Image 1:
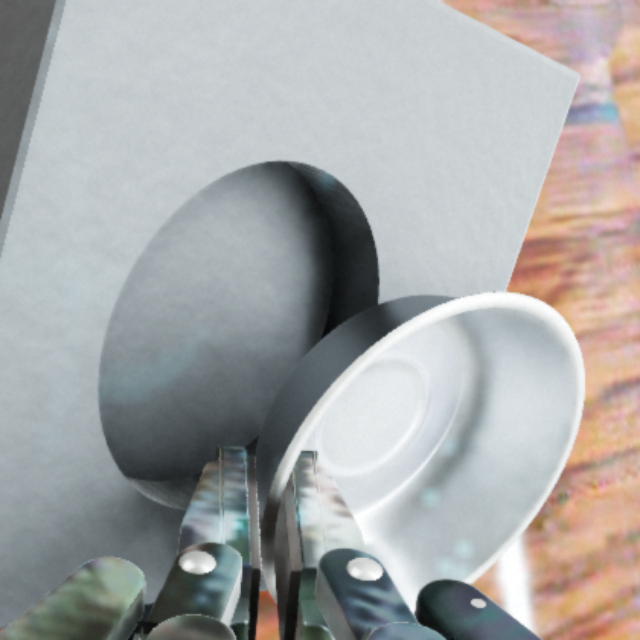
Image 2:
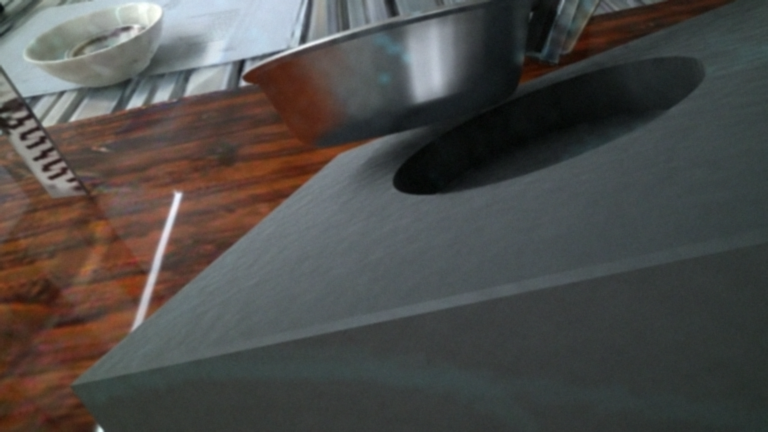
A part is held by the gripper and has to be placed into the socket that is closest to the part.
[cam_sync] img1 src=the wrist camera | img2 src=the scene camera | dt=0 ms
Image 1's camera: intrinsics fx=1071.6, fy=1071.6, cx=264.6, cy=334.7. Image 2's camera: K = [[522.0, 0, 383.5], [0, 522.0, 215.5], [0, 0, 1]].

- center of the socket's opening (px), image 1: [253, 342]
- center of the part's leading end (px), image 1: [368, 417]
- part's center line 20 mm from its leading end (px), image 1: [430, 471]
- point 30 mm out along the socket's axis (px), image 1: [371, 403]
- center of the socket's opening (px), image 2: [531, 121]
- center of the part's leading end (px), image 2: [408, 124]
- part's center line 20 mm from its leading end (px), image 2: [390, 47]
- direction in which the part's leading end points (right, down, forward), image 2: [0.24, 0.95, 0.21]
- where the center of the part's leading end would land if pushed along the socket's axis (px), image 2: [420, 150]
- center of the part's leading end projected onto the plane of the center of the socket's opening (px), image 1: [342, 403]
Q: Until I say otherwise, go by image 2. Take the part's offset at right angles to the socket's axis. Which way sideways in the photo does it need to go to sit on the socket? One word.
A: right
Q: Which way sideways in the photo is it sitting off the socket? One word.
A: left
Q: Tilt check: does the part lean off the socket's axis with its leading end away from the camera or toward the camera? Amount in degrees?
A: toward, 7°
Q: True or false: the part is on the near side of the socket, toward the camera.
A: False
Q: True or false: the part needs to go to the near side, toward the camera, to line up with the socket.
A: True
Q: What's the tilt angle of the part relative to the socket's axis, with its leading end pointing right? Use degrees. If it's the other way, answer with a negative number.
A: -10
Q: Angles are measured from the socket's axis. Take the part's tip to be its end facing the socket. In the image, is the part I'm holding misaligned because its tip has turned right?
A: No
